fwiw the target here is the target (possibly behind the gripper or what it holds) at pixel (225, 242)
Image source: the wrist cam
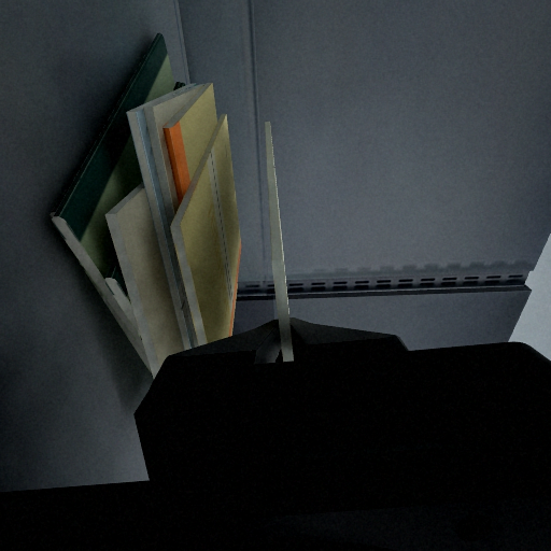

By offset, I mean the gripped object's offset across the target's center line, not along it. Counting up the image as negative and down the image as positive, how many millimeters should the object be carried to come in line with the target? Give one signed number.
-11 mm
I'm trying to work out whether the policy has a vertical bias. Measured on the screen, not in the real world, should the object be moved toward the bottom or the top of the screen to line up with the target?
Top
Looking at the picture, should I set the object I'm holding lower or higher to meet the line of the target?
higher
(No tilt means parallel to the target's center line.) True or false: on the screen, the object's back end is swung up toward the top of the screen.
True
